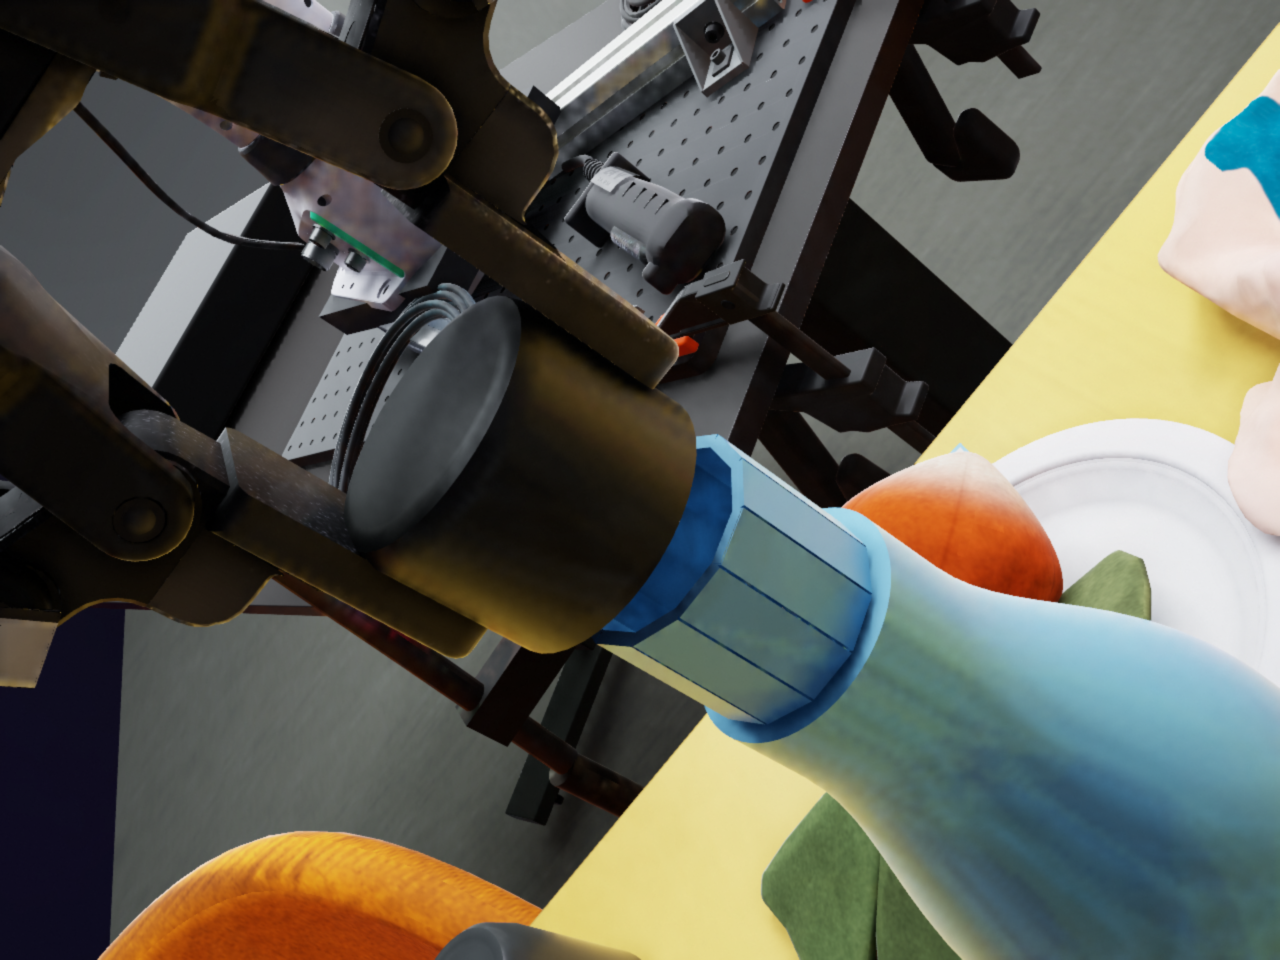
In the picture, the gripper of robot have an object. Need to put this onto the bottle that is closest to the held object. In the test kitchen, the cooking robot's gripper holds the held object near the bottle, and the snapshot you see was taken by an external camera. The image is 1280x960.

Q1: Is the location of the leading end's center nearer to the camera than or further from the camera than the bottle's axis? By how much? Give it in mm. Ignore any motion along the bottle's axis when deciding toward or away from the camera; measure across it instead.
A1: 2.2 mm further

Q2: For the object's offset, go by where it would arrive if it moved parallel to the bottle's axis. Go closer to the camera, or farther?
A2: Closer.

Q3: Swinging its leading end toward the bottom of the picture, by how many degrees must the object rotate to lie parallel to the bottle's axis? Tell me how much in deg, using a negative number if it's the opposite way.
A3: 0

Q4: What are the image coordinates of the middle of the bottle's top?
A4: [656, 537]

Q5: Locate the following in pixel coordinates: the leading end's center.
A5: [597, 522]

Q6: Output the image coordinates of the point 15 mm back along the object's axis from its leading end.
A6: [508, 466]

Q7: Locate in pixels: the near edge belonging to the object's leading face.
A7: [661, 564]

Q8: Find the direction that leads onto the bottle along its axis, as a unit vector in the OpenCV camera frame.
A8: [0.72, 0.48, 0.49]

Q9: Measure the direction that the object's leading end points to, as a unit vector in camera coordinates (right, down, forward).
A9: [0.73, 0.48, 0.49]

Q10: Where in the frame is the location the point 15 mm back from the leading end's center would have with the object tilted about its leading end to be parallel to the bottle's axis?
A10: [508, 465]

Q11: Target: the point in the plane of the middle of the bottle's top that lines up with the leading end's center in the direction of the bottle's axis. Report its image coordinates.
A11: [639, 548]

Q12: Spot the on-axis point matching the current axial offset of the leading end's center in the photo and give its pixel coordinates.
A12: [614, 510]

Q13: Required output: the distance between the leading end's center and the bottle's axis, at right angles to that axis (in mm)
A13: 3.3
